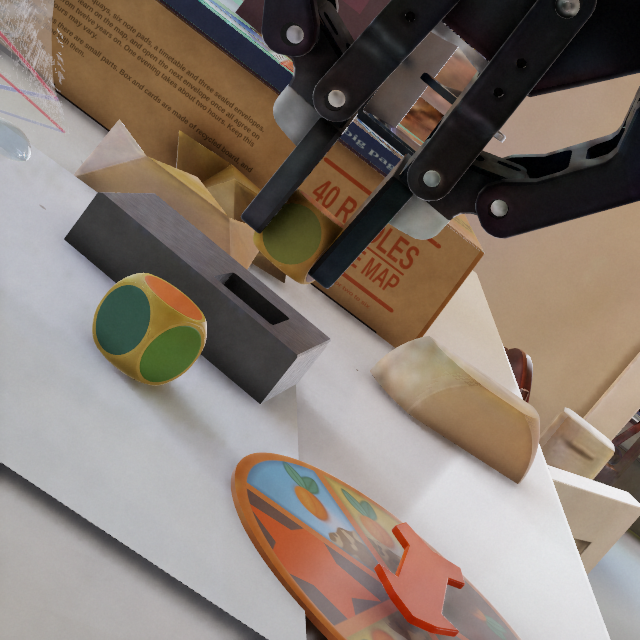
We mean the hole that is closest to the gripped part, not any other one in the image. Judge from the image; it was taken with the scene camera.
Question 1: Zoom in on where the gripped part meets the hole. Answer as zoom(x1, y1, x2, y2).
zoom(170, 170, 340, 340)
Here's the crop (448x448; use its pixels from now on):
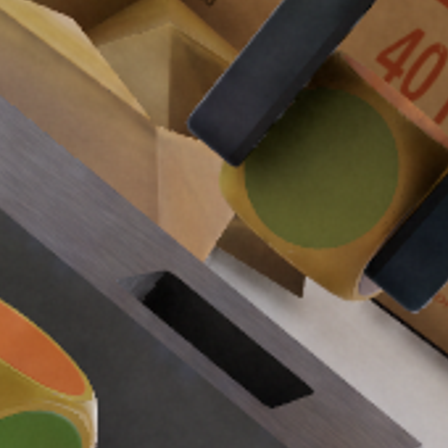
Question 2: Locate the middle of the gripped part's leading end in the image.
(287, 246)
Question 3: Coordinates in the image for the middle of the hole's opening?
(217, 337)
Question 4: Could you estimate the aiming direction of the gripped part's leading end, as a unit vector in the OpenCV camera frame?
[-0.64, 0.75, 0.15]
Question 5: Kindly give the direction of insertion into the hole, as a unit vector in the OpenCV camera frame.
[-0.61, 0.77, 0.20]
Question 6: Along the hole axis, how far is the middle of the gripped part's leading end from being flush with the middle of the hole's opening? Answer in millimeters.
12.3 mm
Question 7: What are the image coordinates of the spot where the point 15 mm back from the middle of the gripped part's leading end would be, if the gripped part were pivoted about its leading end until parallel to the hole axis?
(374, 134)
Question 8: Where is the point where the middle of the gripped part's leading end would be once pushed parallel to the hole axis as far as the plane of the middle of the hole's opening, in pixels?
(217, 337)
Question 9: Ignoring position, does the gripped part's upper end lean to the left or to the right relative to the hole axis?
right
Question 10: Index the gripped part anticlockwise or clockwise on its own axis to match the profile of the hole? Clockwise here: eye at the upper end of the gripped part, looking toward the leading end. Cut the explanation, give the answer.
anticlockwise
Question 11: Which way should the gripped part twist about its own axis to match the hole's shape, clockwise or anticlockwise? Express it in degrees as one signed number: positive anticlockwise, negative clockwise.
6
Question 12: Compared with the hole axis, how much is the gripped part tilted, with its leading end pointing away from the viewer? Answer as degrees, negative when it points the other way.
-3
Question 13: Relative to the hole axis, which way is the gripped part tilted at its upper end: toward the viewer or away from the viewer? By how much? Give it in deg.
away, 3°
